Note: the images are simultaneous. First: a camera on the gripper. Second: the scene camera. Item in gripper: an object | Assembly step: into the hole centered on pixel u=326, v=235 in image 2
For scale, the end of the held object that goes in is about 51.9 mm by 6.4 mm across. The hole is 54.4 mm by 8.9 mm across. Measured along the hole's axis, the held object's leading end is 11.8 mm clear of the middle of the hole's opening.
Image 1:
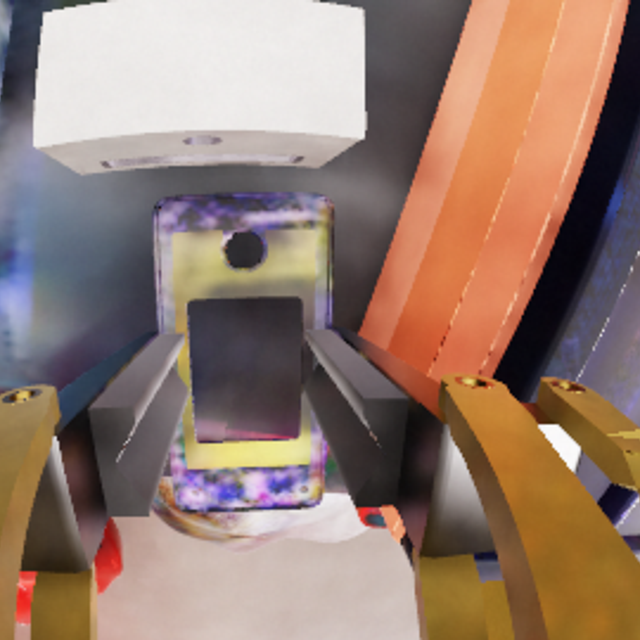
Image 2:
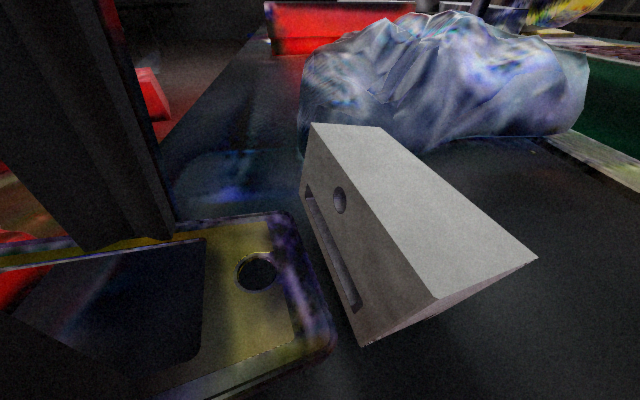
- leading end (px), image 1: [243, 193]
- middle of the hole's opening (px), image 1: [202, 157]
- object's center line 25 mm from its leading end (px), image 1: [244, 276]
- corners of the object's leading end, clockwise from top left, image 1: [156, 197], [330, 193], [326, 196], [160, 199]
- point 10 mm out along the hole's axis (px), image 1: [202, 189]
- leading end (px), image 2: [308, 263]
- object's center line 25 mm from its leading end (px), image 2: [229, 283]
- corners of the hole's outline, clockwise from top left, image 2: [308, 186], [360, 297], [351, 307], [305, 199]
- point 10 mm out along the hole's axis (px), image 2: [303, 239]
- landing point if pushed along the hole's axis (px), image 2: [339, 256]
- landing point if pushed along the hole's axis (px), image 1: [243, 155]
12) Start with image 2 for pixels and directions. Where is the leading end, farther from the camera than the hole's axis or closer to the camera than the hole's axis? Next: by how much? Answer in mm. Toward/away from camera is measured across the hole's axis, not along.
8.3 mm closer
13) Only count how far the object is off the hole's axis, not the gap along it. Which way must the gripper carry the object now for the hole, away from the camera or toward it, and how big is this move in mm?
Away from the camera, 8.3 mm.
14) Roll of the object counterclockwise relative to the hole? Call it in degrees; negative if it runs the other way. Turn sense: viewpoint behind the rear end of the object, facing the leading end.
5
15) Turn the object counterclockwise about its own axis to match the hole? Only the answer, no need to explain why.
no
